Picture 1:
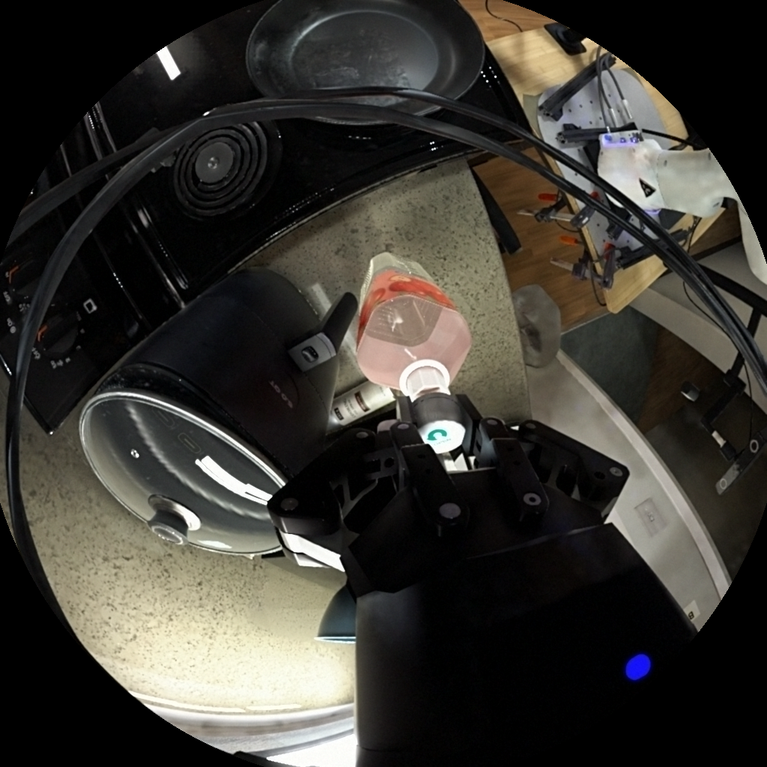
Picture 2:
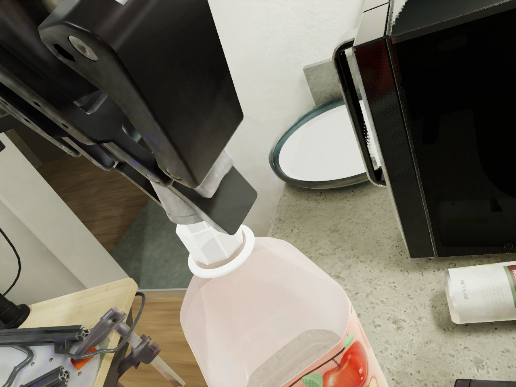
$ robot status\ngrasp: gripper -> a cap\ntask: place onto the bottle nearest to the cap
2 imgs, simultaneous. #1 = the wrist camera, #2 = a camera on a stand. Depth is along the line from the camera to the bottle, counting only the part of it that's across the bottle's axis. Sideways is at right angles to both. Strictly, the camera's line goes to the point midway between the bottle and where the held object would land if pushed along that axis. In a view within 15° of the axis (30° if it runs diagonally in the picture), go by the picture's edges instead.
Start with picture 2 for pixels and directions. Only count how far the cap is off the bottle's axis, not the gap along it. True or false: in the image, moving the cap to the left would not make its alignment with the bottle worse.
True

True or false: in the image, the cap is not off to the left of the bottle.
True

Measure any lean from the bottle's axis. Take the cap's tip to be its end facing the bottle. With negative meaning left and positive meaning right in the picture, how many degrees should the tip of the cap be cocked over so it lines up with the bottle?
6°

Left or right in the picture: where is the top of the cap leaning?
Right

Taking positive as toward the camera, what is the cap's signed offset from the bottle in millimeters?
-3.2 mm

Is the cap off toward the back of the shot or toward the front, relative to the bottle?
Toward the back

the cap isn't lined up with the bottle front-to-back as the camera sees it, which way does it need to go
forward, toward the camera
